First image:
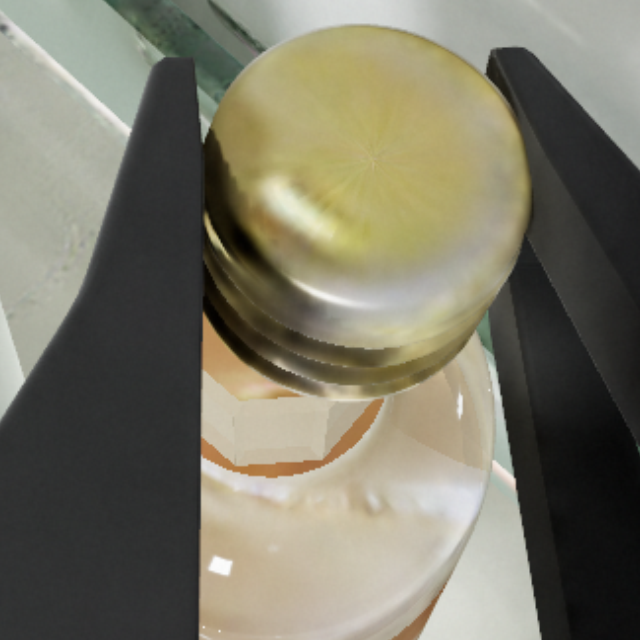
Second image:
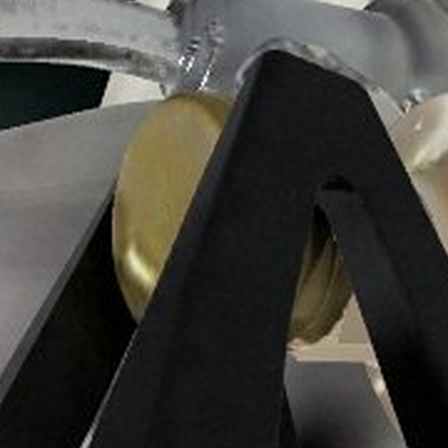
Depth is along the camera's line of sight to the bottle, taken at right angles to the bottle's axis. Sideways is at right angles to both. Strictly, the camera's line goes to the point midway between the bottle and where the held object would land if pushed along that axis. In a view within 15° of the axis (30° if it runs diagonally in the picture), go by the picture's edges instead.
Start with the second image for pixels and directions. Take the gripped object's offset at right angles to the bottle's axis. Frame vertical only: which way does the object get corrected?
Toward the bottom
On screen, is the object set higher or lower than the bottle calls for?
higher
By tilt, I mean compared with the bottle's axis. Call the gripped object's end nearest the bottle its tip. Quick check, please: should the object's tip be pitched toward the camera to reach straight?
Yes
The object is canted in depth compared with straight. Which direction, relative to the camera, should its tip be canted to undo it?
Toward the camera
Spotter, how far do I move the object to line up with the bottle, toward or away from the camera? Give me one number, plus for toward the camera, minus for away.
-5.0 mm
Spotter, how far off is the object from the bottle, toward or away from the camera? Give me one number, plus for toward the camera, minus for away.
+5.0 mm
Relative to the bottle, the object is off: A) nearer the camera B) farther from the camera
A
